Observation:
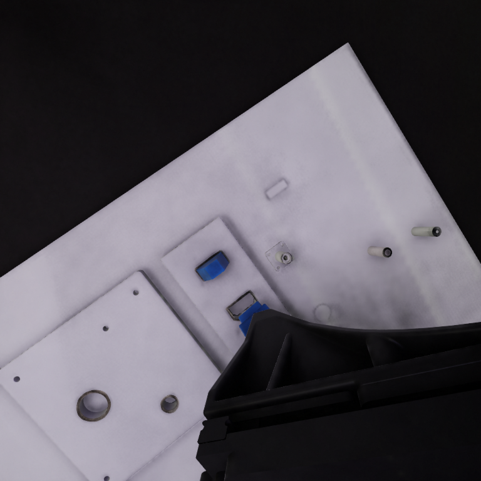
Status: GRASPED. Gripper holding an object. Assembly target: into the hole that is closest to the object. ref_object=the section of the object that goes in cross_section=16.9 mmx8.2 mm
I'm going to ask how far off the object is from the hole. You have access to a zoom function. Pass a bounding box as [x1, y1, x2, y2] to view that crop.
[200, 280, 300, 380]
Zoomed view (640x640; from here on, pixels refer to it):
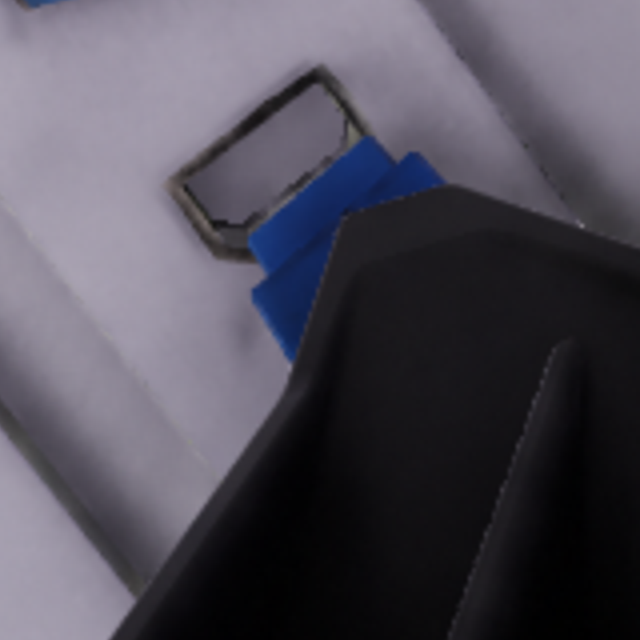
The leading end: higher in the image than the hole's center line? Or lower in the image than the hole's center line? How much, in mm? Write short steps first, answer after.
Leading end at [329, 211], hole at [280, 172]
Gap along the axis ≈ 17.7 mm
Pushed straight in, it lands at [297, 167]
Its miss has a component of 3.9 px up in the image
Scale that way ≈ 8.87 px/mm
Offset = 3.9 / 8.87 = 0.4 mm
Answer: 0.4 mm higher
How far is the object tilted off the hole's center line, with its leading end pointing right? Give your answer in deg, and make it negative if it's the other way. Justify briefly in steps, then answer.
Leading end at [329, 211]
10 mm back along its center line: [363, 257]
If it were straight, that would be at [350, 239]
The difference has a component of 13.5 px right
At about 10.03 px/mm, that's 13.5 / 10.03 = 1.3 mm
Its back end leans asin(1.3 / 10) = 7° that way, so its leading end points left
Answer: -7
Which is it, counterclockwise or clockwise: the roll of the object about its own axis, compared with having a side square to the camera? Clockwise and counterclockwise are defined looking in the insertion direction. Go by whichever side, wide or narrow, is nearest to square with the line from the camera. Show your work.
Across its leading end, its midline runs from [266, 266] to [391, 157]
Square to the camera, that would run from [263, 262] to [394, 160]
So it's rolled about 4° counterclockwise
Answer: counterclockwise
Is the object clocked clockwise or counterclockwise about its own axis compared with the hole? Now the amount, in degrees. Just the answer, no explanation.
4° counterclockwise
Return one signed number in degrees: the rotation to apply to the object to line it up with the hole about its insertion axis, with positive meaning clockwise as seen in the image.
4
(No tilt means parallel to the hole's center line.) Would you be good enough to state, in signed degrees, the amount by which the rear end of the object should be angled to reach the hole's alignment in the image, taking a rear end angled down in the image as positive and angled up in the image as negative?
-11°
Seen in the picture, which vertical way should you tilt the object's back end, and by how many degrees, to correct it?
Up, 11°
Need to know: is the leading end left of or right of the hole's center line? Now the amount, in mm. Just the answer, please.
1.9 mm right
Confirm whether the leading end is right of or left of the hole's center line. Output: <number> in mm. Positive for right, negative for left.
1.9
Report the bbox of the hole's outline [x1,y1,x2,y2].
[186, 85, 364, 251]
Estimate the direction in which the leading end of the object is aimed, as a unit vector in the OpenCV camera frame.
[-0.30, -0.22, 0.93]
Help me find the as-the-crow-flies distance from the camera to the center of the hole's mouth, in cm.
21.6 cm
